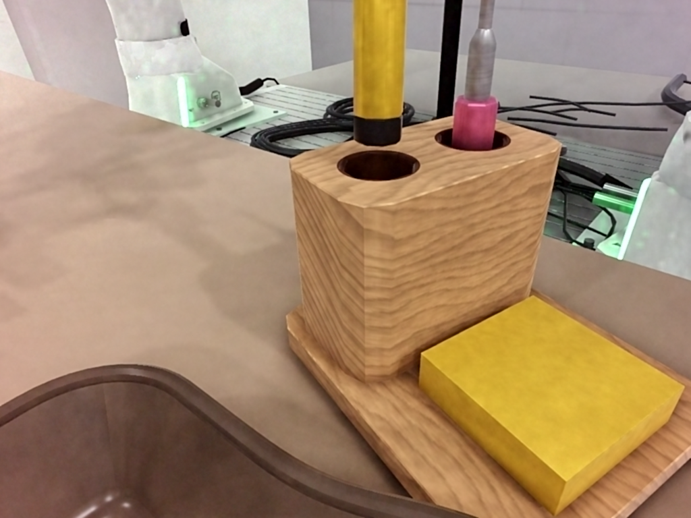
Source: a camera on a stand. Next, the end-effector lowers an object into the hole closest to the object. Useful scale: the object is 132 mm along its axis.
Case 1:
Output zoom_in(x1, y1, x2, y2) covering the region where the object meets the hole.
zoom_in(290, 0, 530, 240)
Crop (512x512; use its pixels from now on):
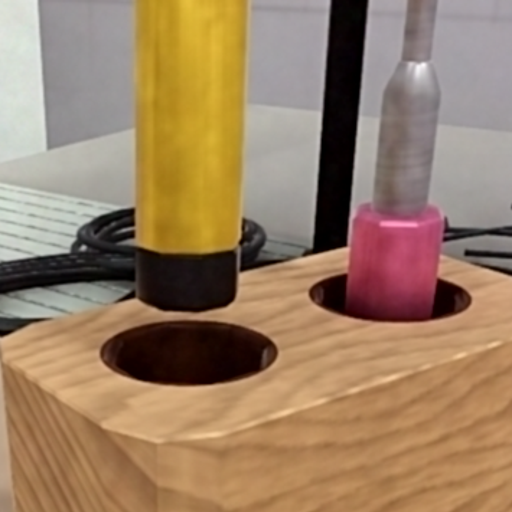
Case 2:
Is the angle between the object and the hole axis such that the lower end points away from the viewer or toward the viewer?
Toward
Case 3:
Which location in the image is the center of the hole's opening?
(188, 350)
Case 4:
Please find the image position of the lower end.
(187, 301)
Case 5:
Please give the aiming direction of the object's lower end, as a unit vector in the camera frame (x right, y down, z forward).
[0.01, 0.88, 0.47]
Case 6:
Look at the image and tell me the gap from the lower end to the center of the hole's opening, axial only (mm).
7.0
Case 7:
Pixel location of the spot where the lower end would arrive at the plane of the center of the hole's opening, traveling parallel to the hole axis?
(186, 351)
